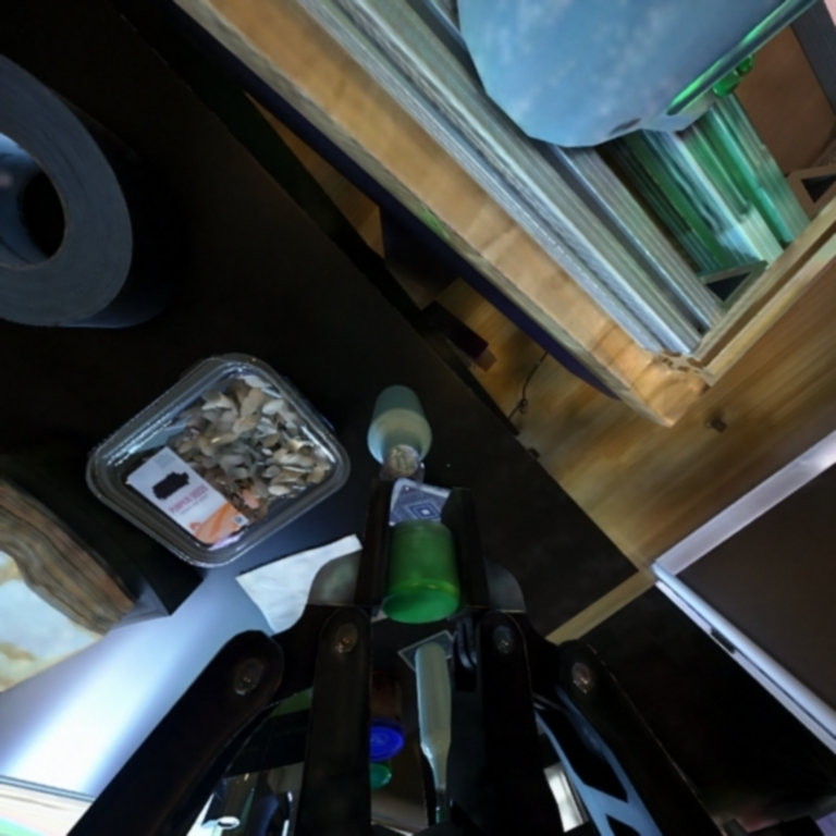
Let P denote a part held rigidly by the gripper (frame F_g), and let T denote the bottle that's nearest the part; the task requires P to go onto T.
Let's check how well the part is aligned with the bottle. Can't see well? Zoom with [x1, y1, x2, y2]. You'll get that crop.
[230, 410, 490, 670]
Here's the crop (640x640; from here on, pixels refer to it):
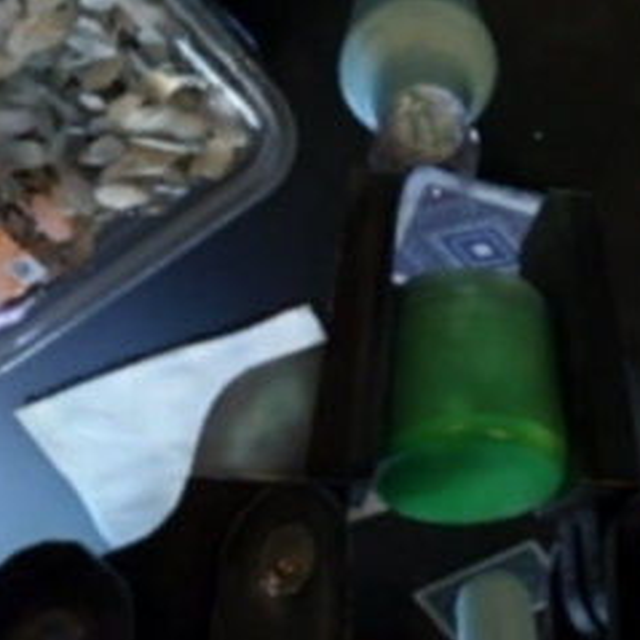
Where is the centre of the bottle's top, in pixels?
[427, 199]
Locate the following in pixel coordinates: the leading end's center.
[461, 320]
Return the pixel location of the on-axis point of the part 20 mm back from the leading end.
[467, 479]
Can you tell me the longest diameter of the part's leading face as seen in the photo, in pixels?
177 px
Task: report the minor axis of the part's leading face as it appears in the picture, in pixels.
103 px
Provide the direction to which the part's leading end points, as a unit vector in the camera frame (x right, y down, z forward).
[-0.04, -0.54, 0.84]
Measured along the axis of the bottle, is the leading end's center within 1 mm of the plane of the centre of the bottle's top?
no
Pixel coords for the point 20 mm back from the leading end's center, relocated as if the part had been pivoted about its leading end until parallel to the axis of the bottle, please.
[476, 453]
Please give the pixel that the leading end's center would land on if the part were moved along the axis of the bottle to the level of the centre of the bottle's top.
[445, 181]
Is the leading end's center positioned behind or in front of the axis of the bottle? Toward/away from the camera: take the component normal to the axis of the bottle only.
in front
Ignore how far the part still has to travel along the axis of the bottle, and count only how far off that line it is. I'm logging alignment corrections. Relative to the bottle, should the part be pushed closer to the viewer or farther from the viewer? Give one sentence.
It should be pushed farther from the viewer.
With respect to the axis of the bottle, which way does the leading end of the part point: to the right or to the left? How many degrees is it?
right, 4°
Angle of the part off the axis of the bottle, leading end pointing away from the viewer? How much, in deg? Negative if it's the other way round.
-14
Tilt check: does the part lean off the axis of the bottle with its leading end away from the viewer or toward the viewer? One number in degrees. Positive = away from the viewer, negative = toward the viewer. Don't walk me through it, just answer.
-14
